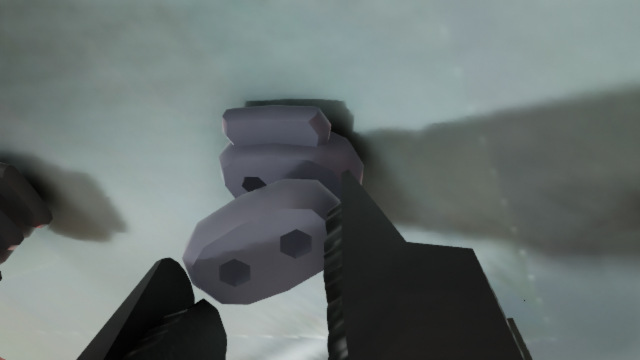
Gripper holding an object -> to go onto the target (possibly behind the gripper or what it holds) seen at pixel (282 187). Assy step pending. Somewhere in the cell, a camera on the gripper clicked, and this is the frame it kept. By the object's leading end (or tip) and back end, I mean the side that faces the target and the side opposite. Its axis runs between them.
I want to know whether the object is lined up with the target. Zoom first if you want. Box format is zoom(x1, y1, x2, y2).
zoom(170, 60, 450, 340)
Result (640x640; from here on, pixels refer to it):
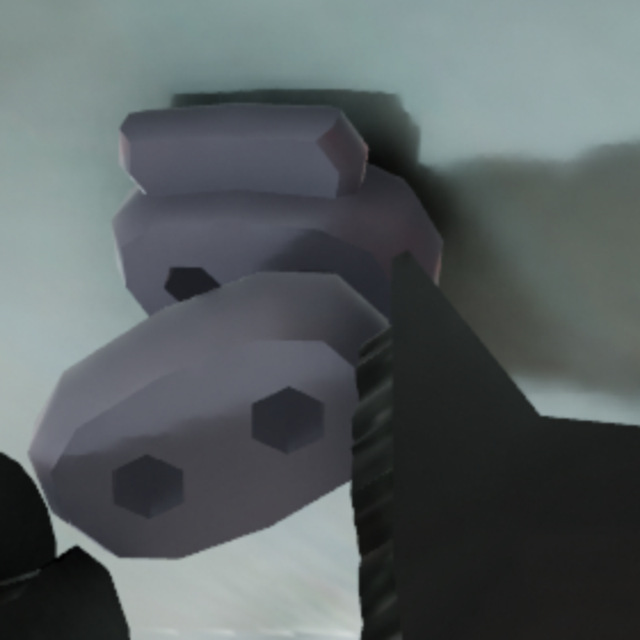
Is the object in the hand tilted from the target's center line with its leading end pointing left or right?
Left
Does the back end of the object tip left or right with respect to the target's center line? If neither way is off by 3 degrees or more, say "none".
Right
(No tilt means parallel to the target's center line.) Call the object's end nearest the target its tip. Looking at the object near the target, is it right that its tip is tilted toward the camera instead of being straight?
No
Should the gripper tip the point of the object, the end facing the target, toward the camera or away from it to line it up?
Toward the camera
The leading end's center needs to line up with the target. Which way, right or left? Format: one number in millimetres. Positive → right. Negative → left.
-0.3
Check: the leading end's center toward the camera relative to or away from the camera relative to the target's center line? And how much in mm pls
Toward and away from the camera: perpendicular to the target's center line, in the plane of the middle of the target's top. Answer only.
Toward, 0.7 mm
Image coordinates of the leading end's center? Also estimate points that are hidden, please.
(219, 382)
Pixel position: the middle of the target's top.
(256, 290)
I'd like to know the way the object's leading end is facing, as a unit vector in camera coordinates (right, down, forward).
[-0.06, -0.50, 0.87]
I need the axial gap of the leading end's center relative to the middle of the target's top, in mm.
8.4 mm
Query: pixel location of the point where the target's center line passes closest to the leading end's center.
(211, 386)
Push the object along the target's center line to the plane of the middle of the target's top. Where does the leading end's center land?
(263, 285)
